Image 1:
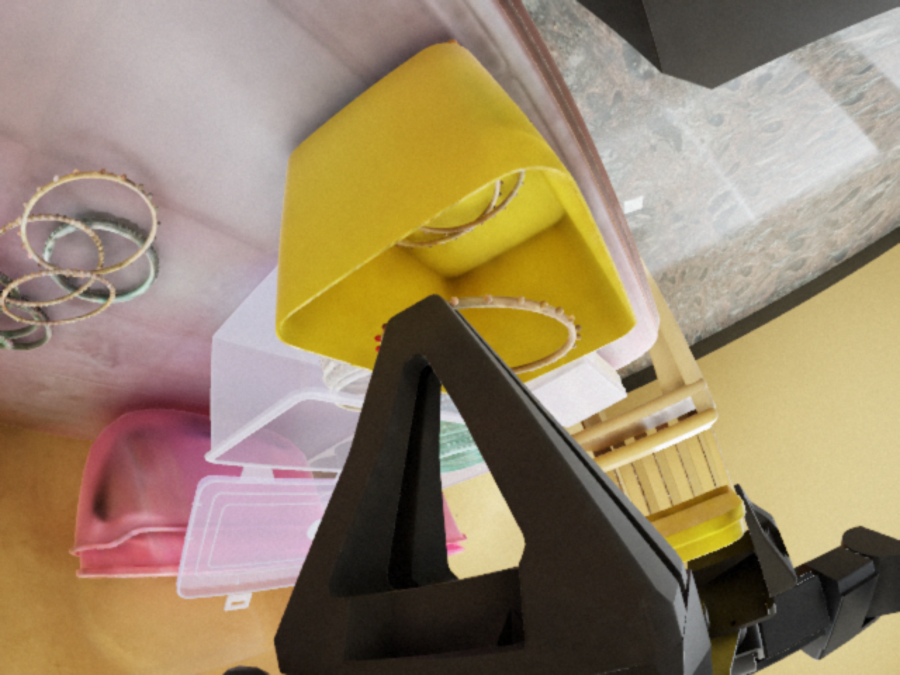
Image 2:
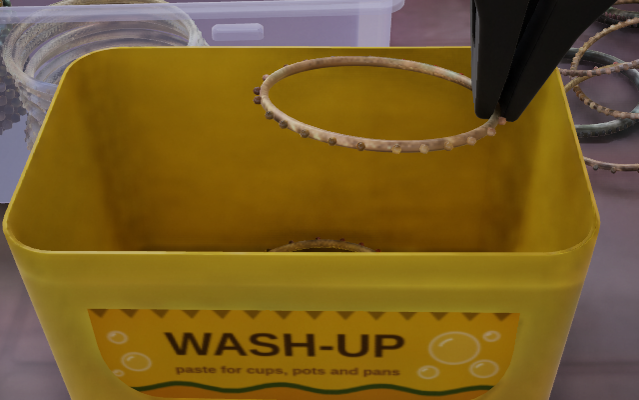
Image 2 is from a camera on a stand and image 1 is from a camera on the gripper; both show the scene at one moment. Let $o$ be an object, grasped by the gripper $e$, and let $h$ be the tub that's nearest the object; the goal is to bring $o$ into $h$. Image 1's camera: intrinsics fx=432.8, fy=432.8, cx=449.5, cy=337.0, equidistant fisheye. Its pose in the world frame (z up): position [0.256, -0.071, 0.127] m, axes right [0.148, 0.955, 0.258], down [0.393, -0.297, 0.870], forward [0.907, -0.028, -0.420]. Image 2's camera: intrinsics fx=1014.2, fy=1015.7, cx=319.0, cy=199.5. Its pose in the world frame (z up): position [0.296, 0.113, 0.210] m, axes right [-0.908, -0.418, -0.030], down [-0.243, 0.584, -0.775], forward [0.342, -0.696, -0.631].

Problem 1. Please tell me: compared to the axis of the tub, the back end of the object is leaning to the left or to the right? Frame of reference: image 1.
left
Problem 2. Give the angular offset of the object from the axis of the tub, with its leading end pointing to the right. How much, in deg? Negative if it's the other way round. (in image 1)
14
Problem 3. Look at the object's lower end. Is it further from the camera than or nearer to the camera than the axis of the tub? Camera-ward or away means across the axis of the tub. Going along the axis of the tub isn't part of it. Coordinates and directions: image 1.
nearer
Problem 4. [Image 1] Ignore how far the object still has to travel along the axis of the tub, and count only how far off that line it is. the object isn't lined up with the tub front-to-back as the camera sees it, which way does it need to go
back, away from the camera
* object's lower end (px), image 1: (478, 341)
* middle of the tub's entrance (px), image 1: (501, 330)
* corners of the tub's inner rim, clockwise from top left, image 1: (261, 335), (551, 148), (637, 328), (480, 400)
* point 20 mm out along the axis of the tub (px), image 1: (521, 387)
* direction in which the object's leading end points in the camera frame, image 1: [-0.03, -0.92, 0.39]
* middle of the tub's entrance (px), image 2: (303, 138)
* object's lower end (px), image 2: (379, 104)
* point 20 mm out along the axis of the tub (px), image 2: (299, 64)
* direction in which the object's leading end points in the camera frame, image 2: [-0.06, 0.89, 0.45]
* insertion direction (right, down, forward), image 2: [0.03, 0.77, 0.63]
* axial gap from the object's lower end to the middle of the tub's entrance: 7.9 mm
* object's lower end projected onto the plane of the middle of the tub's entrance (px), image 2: (379, 132)
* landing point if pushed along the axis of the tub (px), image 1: (470, 317)
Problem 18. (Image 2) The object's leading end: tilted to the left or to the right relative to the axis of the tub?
left
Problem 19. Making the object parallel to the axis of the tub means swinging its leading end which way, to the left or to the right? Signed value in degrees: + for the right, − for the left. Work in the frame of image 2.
5
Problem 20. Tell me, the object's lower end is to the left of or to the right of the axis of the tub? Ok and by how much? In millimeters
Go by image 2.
right, 17.8 mm
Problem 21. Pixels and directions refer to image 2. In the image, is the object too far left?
No
